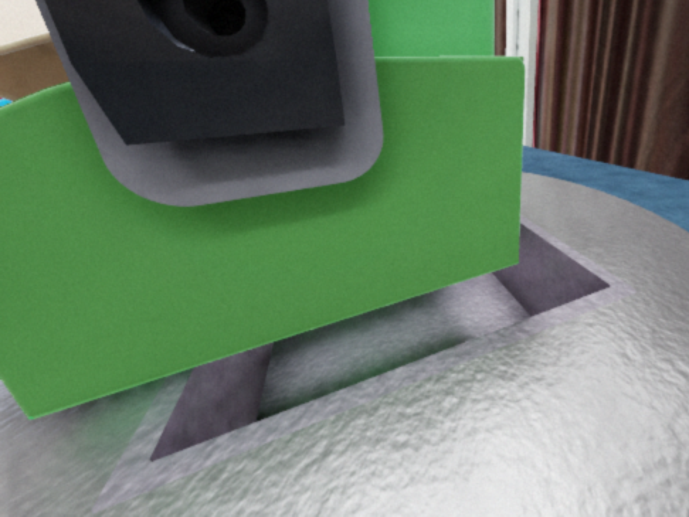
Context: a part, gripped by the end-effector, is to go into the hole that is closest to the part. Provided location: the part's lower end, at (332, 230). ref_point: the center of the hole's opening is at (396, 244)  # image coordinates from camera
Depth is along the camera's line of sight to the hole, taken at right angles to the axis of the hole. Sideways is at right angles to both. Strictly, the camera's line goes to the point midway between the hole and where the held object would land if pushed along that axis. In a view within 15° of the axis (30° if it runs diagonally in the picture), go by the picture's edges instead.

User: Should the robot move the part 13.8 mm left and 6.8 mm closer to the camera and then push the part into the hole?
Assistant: No. That move goes the wrong way. Move the part 13.8 mm right and 6.8 mm closer to the camera. Then guide it straight in.
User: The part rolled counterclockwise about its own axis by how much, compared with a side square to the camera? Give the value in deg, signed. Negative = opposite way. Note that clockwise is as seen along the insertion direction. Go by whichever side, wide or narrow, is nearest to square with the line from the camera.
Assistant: -2
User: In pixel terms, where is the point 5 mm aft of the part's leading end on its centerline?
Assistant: (328, 211)
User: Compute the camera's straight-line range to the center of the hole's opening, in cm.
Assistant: 7.2 cm
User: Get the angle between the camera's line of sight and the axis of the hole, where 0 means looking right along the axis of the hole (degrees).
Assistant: 61
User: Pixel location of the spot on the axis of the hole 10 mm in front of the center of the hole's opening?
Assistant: (391, 204)
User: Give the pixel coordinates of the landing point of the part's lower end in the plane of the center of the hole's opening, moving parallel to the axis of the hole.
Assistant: (334, 242)
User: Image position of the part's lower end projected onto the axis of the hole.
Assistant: (394, 231)
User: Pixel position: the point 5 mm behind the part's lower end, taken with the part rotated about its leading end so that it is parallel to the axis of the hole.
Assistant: (328, 211)
